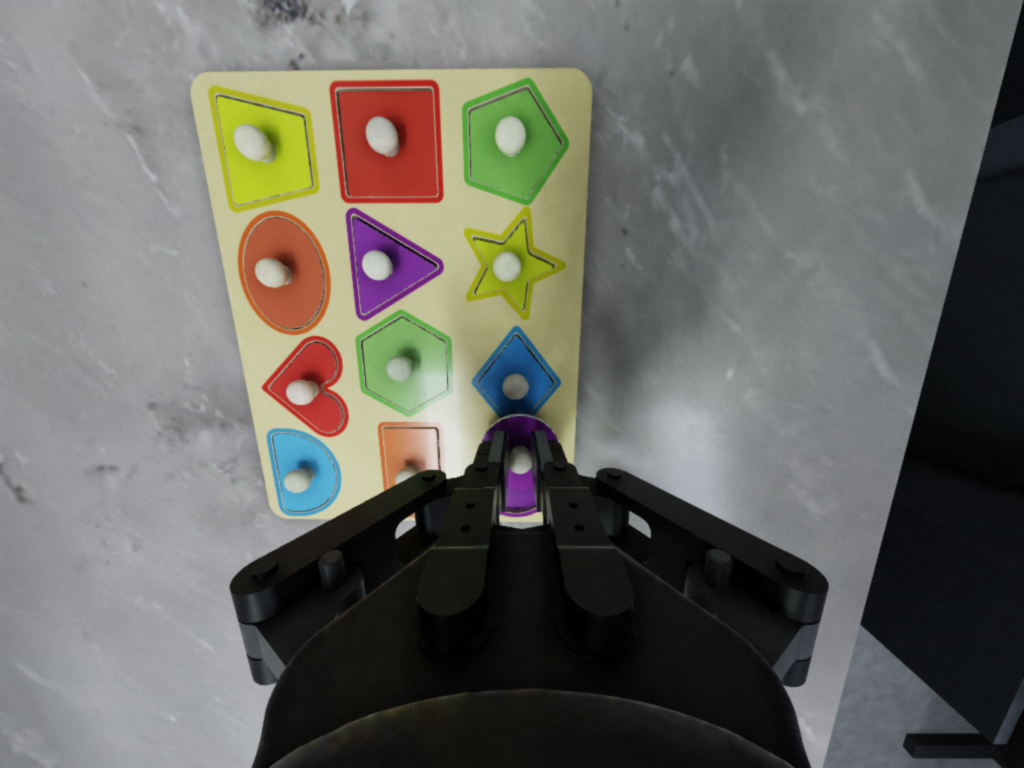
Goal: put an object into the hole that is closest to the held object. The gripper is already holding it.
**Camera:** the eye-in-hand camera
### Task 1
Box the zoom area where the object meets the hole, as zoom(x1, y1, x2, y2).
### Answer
zoom(430, 340, 650, 560)
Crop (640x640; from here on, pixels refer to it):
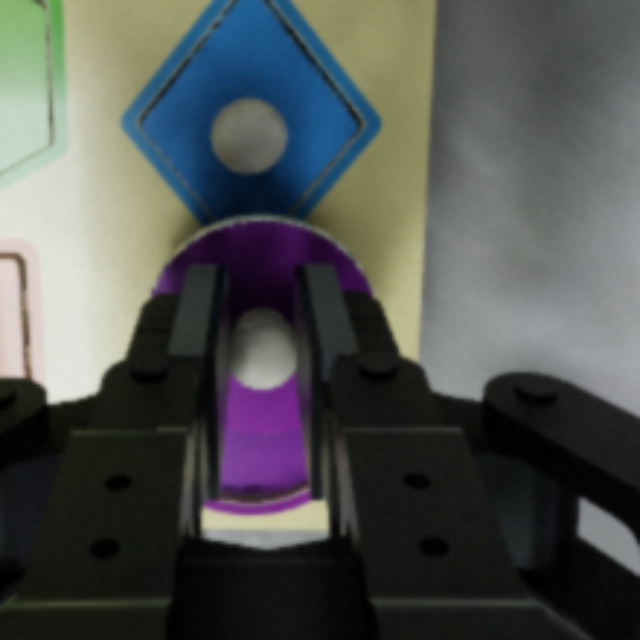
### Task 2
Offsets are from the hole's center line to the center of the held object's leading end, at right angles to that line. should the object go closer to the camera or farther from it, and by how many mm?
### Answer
farther from the camera, 21.0 mm
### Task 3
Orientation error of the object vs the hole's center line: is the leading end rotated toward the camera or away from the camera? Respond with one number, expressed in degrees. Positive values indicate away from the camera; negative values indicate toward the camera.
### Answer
-1
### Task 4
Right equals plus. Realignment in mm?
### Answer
-2.5 mm
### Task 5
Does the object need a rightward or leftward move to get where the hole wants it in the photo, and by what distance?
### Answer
Leftward, 2.5 mm
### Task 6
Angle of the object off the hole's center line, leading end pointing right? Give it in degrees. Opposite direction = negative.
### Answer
1
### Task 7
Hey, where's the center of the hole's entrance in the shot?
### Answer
[249, 406]
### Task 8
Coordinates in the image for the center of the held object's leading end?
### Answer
[262, 322]
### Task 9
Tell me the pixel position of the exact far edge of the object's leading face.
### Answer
[262, 424]
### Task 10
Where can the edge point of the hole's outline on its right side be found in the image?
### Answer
[359, 406]
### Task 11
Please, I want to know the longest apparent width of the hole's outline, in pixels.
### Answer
217
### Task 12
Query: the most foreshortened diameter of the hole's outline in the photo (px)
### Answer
195
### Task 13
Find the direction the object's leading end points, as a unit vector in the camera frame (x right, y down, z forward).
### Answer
[0.03, -0.24, 0.97]
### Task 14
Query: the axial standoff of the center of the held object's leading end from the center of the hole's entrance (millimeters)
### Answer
6.8
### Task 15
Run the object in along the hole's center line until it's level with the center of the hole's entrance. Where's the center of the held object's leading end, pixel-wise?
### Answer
[261, 307]
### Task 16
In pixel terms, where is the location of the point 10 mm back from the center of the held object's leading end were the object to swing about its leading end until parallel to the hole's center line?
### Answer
[262, 347]
